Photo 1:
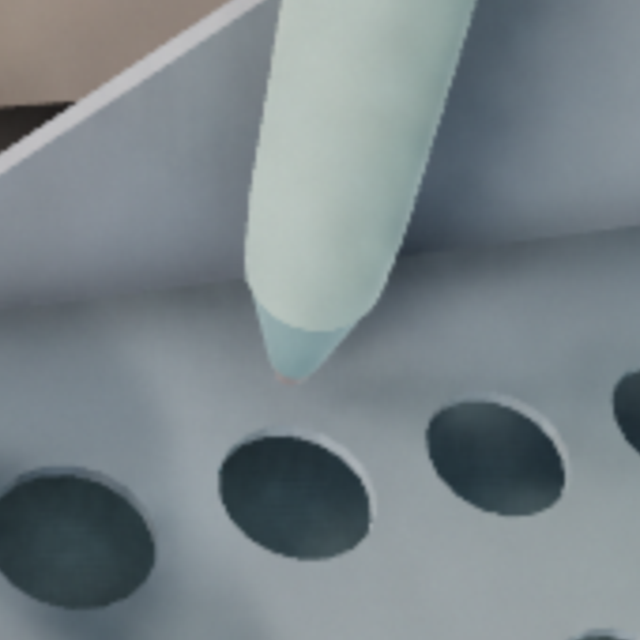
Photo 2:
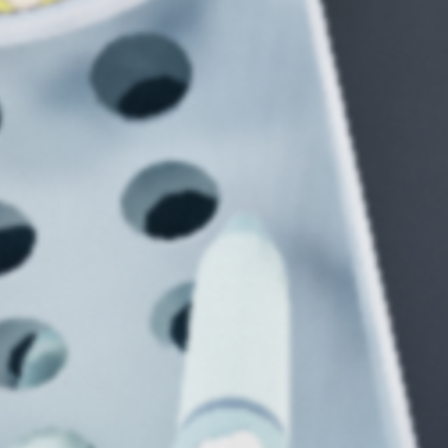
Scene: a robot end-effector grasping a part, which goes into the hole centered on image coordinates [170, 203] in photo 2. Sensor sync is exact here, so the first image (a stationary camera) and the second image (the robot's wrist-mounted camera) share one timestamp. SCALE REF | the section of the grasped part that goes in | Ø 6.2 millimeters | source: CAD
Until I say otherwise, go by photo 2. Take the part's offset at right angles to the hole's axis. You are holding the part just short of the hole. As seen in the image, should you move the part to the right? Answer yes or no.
No
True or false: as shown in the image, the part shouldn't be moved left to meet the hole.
False
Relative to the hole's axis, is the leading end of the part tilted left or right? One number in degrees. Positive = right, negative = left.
7
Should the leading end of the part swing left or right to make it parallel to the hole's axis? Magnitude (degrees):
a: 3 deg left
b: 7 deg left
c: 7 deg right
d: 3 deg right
b
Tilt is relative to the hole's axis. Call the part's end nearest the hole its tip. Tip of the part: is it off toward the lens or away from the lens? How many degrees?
Away from the lens, 10°
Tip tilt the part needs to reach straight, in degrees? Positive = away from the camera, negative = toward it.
-10°
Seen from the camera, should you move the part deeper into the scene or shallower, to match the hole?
Shallower
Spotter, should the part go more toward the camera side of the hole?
Yes
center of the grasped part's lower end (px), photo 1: [290, 372]
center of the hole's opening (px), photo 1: [297, 493]
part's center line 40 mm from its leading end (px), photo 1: [373, 15]
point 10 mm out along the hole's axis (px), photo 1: [332, 409]
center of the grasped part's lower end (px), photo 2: [245, 218]
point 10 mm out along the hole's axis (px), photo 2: [178, 251]
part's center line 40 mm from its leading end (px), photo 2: [236, 391]
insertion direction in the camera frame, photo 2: [-0.10, -0.47, 0.88]
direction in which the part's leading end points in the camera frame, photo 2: [0.04, -0.34, 0.94]
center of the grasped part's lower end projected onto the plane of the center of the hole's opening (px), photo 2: [241, 201]
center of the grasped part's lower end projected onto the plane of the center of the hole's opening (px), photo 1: [279, 401]
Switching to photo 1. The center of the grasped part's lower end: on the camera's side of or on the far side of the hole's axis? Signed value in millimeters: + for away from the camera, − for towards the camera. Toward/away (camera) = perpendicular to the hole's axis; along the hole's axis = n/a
7
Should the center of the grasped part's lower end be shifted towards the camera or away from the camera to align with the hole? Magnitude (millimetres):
towards, 7 mm
